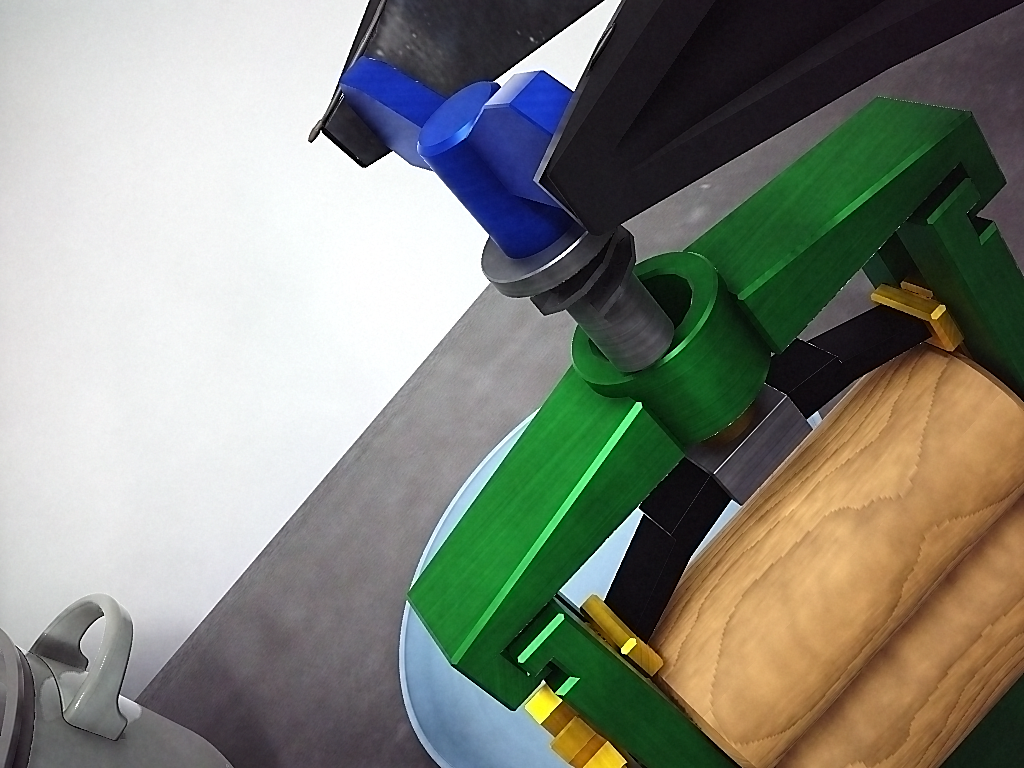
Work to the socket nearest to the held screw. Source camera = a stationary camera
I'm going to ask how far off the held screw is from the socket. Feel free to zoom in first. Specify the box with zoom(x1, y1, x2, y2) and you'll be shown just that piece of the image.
zoom(460, 160, 800, 500)
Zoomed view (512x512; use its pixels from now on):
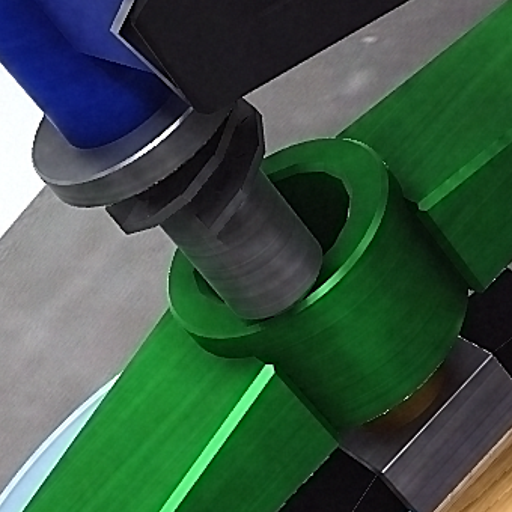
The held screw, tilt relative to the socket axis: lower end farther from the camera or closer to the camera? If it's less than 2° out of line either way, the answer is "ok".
ok
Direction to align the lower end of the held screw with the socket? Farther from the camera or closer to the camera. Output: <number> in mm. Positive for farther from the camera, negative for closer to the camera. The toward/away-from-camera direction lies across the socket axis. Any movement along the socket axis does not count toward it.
10.5
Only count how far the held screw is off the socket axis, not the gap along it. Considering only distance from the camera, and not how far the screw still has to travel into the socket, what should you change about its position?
Move it farther from the camera
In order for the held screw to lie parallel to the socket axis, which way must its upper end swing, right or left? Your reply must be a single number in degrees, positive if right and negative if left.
-1
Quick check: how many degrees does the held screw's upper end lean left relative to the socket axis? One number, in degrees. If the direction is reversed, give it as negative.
-1
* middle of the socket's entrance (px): (271, 232)
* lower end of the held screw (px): (282, 285)
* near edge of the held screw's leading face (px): (302, 310)
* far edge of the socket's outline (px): (241, 197)
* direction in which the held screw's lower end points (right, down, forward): [0.59, 0.62, 0.52]
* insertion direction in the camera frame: [0.60, 0.61, 0.53]
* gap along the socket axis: 0.7 mm
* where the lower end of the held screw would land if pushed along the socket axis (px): (285, 289)
